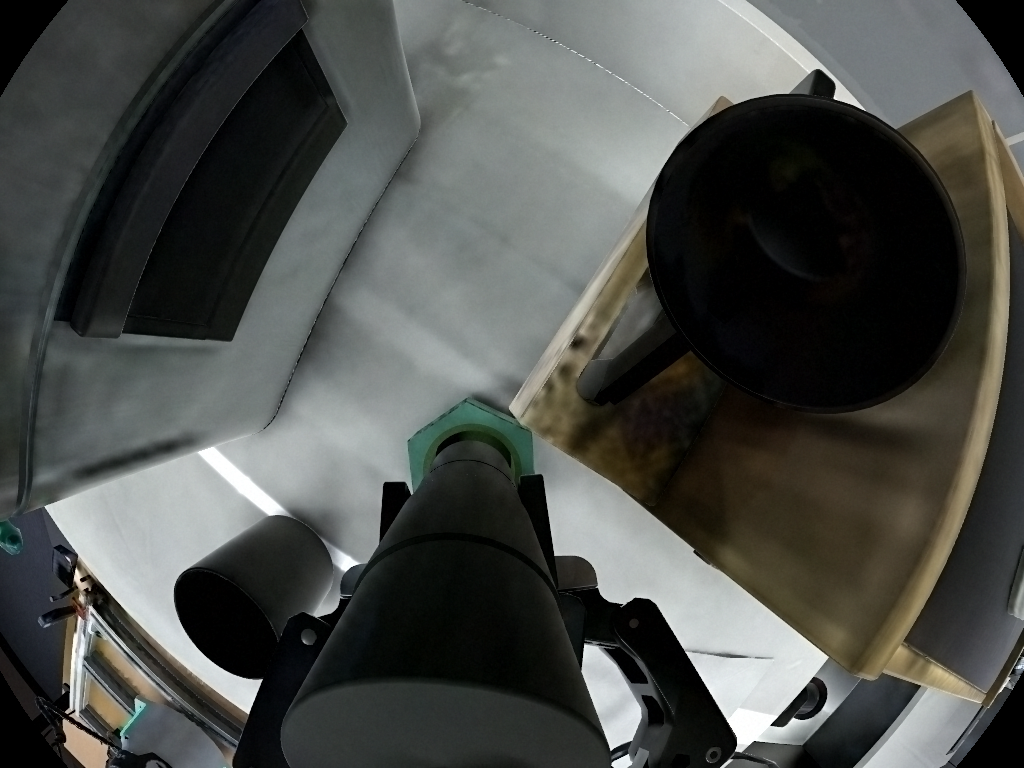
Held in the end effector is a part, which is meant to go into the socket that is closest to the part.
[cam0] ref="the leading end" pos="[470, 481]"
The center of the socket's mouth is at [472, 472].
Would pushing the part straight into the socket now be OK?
Yes. It's lined up and straight, so slide it straight in.
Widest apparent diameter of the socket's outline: 85 px
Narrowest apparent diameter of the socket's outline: 82 px
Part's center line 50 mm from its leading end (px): [466, 517]
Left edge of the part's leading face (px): [428, 480]
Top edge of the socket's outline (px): [471, 430]
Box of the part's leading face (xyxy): [428, 440, 511, 520]
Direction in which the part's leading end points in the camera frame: [-0.08, 0.00, 1.00]
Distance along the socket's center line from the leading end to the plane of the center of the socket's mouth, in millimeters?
Unclear when looking along the axis: probably 3 to 24 mm. A side view would help.
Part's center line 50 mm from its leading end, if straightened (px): [466, 520]
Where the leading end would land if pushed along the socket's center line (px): [470, 474]
